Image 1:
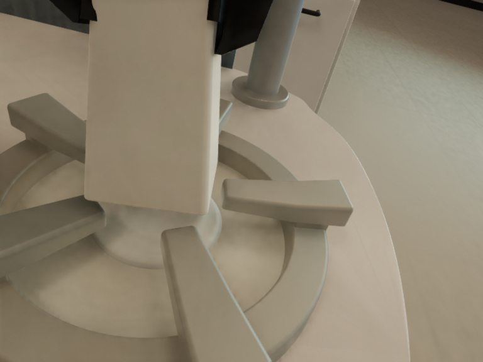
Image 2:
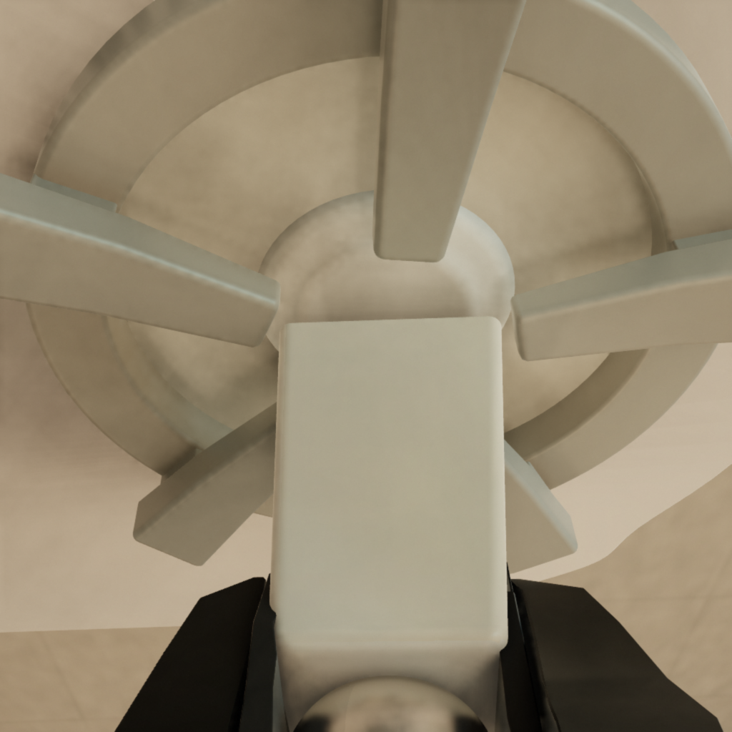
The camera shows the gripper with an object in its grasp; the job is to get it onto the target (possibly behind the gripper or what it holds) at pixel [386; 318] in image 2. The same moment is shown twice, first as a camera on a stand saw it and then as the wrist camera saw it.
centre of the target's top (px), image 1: [159, 206]
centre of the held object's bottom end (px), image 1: [159, 177]
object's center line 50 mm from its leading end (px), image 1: [164, 14]
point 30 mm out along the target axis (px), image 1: [164, 138]
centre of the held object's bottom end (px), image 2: [393, 403]
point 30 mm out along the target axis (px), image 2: [397, 442]
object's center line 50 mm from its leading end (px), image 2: [392, 650]
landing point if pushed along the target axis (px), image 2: [388, 336]
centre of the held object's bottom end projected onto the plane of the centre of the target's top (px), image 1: [156, 214]

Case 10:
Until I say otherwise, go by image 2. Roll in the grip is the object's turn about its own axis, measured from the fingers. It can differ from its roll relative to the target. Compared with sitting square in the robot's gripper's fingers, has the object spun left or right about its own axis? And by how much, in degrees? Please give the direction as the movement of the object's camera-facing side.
left, 0.8 deg

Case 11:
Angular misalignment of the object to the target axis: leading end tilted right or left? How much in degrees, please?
right, 3.4 deg

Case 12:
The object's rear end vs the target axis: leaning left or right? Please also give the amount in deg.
left, 3.4 deg

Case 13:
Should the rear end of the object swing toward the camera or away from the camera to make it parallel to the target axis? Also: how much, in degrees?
away, 7.3 deg

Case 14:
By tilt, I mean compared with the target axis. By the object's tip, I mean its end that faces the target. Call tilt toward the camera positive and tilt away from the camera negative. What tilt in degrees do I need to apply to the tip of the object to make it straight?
+7.3°

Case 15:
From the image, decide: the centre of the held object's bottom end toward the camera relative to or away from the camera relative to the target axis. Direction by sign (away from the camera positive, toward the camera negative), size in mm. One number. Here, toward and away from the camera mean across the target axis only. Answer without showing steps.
4.6

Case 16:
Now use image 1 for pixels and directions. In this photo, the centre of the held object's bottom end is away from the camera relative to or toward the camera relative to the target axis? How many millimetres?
toward, 4.5 mm
